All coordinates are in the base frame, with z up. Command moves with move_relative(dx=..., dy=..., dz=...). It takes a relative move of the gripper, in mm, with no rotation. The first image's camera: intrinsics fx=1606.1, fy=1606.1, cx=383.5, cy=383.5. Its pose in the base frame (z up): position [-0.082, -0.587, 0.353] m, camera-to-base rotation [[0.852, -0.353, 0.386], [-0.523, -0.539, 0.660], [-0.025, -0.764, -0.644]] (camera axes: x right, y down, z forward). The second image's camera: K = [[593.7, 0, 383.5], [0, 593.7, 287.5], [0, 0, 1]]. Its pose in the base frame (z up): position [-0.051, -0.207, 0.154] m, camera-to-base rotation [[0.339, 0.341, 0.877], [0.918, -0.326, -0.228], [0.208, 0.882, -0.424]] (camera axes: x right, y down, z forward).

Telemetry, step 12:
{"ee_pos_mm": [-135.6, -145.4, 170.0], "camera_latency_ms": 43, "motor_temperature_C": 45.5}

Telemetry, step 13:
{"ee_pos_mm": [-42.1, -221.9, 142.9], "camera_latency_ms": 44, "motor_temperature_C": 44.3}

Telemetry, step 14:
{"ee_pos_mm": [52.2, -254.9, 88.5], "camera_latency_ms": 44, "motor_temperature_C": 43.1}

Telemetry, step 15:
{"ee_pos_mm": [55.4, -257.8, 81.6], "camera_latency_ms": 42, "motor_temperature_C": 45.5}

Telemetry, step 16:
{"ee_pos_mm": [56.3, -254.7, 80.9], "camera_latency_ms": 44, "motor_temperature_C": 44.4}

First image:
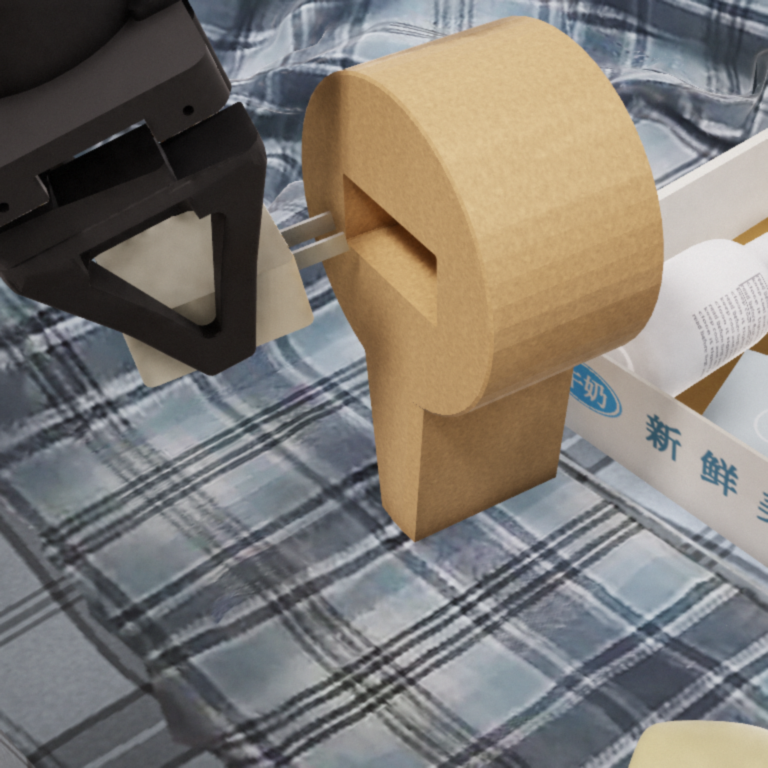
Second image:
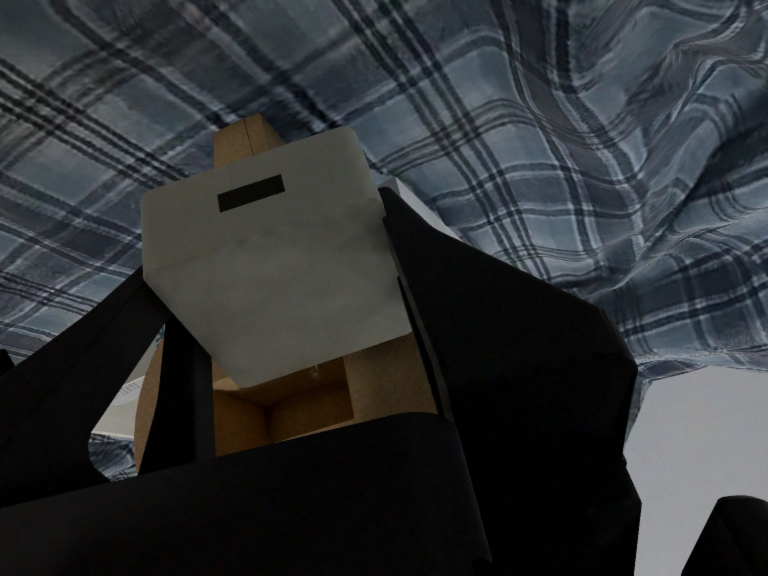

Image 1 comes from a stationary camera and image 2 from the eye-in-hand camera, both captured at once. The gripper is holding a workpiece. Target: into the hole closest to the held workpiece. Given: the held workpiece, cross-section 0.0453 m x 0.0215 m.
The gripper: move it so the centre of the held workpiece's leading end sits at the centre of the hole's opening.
move_relative(dx=2.5, dy=-22.4, dz=5.9)

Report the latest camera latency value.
44 ms

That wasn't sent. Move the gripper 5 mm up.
move_relative(dx=0.0, dy=0.0, dz=5.0)

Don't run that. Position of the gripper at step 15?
[55.4, -257.8, 81.6]
